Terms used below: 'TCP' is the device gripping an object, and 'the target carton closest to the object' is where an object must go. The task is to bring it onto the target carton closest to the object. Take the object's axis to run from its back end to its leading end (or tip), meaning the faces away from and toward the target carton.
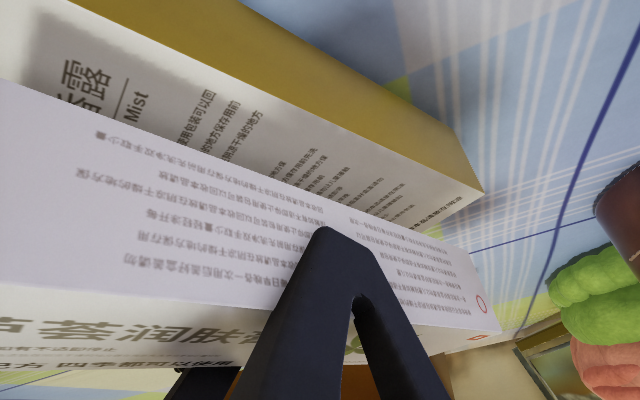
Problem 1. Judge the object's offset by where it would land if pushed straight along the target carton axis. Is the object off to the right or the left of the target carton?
It's off to the right.

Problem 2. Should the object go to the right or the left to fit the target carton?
It should go to the left.

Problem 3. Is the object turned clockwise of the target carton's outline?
Yes.

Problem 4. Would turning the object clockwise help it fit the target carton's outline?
No.

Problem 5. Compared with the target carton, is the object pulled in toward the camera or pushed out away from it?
Pulled in

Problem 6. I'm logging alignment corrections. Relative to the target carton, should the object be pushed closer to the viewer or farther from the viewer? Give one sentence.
It should be pushed farther from the viewer.
